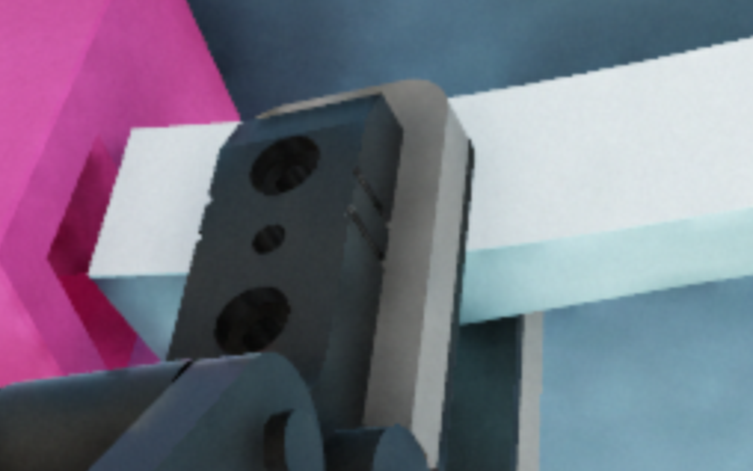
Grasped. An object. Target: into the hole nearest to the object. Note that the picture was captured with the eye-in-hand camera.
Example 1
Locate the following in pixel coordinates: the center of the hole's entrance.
(108, 257)

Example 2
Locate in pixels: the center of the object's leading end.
(150, 248)

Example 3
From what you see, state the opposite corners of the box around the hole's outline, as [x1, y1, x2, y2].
[46, 131, 161, 391]

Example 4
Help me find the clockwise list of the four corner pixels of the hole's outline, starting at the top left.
(97, 131), (161, 257), (119, 391), (46, 258)

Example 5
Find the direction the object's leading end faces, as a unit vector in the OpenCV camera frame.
[-0.86, 0.23, 0.46]

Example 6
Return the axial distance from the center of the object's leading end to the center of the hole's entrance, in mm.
2

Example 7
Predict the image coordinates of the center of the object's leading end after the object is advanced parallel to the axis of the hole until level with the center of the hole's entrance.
(134, 251)

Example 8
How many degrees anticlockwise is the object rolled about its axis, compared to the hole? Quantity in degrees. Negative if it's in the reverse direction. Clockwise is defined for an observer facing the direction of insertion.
11

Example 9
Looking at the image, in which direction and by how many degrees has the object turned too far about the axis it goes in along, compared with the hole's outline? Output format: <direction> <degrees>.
counterclockwise 11

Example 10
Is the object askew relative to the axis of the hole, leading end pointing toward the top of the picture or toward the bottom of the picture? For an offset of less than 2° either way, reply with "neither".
neither

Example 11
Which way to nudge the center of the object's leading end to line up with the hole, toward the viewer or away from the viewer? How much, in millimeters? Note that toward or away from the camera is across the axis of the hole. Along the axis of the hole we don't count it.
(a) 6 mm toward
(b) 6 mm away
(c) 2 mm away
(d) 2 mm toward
a

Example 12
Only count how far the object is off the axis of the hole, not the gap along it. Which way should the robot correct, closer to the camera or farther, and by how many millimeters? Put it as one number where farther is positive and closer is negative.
-6 mm

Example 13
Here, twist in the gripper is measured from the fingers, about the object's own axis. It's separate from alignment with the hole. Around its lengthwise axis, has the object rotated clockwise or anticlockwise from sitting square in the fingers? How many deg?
0°

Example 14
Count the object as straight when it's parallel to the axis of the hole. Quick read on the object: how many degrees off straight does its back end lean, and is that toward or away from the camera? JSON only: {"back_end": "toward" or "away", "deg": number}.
{"back_end": "toward", "deg": 7}

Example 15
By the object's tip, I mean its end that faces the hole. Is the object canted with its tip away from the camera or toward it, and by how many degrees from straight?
Tip away from the camera, 7°
